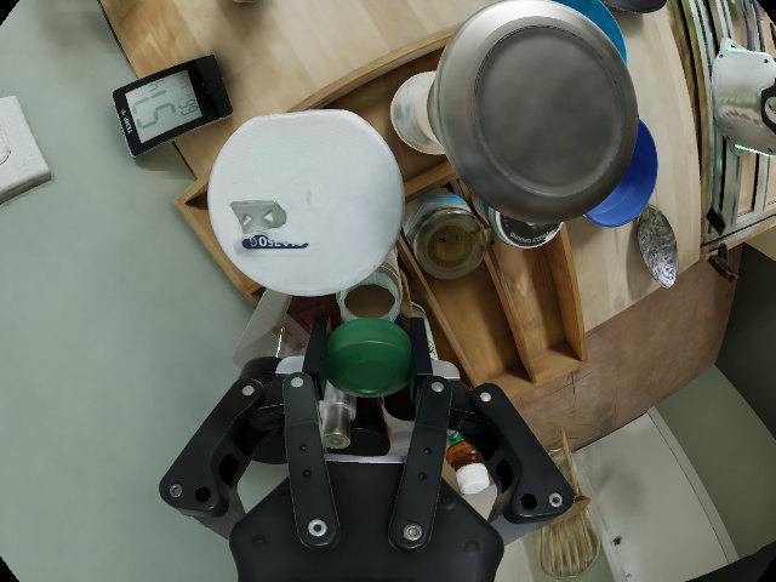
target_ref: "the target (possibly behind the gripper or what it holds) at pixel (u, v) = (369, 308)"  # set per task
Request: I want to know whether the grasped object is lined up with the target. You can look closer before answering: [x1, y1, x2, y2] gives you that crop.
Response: [300, 260, 440, 400]
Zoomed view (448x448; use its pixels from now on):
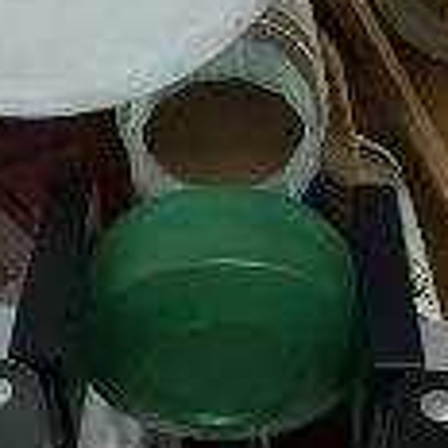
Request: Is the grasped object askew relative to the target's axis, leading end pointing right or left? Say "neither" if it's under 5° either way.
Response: neither
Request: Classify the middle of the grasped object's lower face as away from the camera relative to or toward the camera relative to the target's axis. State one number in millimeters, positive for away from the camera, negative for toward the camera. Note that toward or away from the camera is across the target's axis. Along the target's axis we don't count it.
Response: 0
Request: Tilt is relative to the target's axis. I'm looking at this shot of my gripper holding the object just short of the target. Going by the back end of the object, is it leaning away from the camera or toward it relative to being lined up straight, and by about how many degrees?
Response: Away from the camera, 7°
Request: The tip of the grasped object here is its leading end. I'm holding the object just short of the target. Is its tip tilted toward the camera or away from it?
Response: Toward the camera.
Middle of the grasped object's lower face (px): (221, 281)
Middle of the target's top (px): (223, 156)
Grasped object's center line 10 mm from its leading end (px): (222, 333)
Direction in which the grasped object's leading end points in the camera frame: [-0.05, -0.61, 0.79]
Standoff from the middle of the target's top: 35 mm
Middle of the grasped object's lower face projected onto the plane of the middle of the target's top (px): (220, 155)
